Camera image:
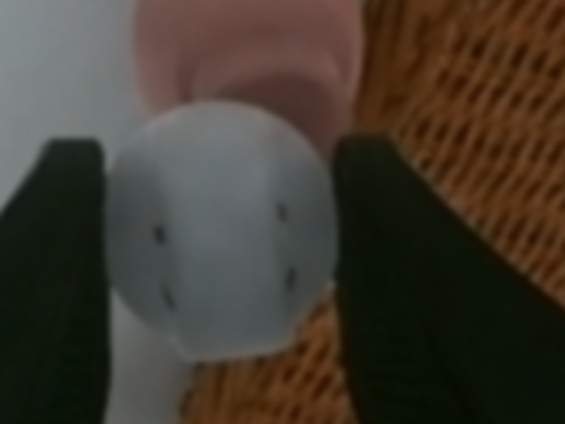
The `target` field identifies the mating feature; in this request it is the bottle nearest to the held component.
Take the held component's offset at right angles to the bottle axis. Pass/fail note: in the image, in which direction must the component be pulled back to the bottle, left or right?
Right
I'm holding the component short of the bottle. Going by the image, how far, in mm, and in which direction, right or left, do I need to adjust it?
9.9 mm, right
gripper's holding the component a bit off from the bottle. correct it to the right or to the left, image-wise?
to the right
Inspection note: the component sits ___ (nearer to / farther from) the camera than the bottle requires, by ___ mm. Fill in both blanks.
Farther from, 4.2 mm
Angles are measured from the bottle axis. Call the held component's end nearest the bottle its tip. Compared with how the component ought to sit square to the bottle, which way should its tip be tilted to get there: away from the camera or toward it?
Toward it
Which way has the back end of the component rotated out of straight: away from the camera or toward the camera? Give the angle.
Toward the camera, 24°
